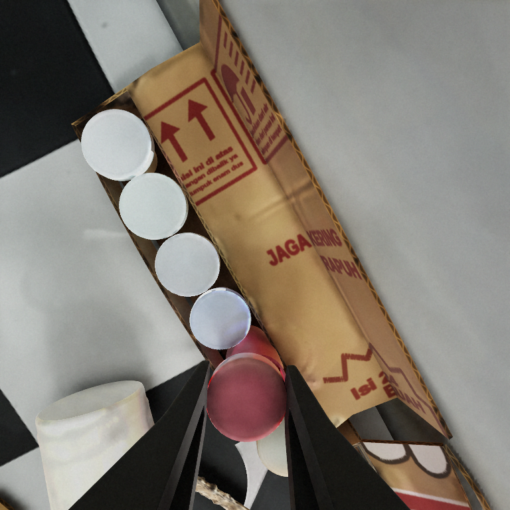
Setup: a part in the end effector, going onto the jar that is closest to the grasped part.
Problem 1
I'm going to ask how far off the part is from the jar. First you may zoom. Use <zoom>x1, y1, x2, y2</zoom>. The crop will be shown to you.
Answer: <zoom>160, 310, 310, 460</zoom>
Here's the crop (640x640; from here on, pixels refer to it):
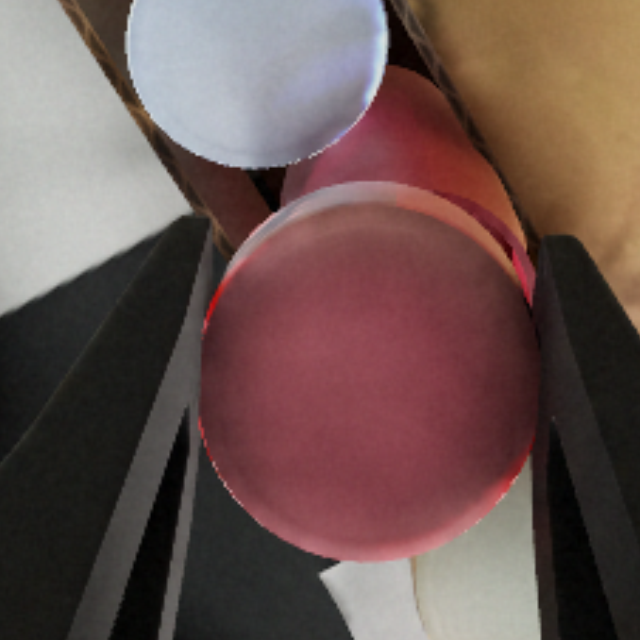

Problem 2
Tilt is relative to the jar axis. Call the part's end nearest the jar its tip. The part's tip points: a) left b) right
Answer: b

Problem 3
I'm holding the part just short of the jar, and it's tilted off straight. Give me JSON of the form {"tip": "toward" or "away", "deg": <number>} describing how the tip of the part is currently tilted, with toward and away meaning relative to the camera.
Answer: {"tip": "away", "deg": 9.5}

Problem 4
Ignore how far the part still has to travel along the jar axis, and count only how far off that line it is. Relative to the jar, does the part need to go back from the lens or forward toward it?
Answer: Back from the lens, 1 mm.

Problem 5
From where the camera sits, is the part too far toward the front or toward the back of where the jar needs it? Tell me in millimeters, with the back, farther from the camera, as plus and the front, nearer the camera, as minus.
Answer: -1 mm
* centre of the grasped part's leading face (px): (370, 347)
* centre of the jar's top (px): (414, 314)
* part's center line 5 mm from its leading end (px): (369, 366)
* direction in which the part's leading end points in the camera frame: [-0.02, 0.09, 1.00]
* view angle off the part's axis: 17.9 deg
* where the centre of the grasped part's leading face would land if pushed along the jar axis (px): (365, 314)
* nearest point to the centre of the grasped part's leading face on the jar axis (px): (421, 346)
